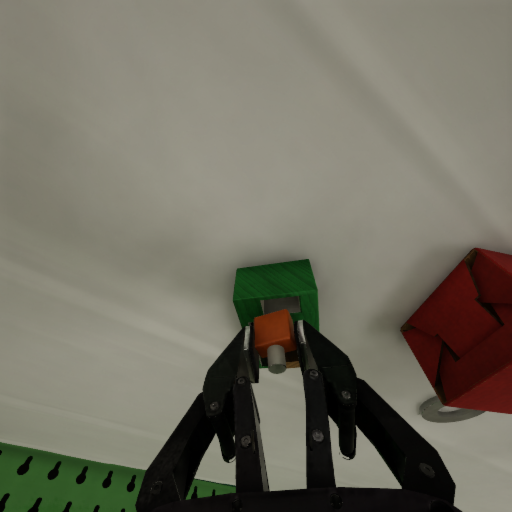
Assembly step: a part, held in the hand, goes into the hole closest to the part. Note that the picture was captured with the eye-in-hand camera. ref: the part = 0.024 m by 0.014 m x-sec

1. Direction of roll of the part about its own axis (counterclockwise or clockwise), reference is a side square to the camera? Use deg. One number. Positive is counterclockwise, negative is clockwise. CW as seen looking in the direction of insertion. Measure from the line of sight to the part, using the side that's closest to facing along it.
17
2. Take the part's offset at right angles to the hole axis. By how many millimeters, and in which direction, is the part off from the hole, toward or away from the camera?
3.7 mm away from the camera
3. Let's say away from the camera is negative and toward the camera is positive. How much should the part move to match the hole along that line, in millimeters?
+3.7 mm
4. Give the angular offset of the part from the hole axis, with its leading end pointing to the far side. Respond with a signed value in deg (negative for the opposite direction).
1
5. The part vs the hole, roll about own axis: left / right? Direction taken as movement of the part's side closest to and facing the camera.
left
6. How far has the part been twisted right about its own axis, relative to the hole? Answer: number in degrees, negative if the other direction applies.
-12
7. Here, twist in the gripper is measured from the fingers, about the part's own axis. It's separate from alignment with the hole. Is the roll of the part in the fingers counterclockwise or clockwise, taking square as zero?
counterclockwise
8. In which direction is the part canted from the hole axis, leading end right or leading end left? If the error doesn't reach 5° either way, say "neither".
neither
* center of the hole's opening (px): (280, 307)
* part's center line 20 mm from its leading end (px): (275, 343)
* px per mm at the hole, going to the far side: 1.0
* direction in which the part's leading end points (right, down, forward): [-0.01, -0.56, 0.83]
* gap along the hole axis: 5.7 mm
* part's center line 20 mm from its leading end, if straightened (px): (274, 344)
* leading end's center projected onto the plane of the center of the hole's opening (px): (272, 311)
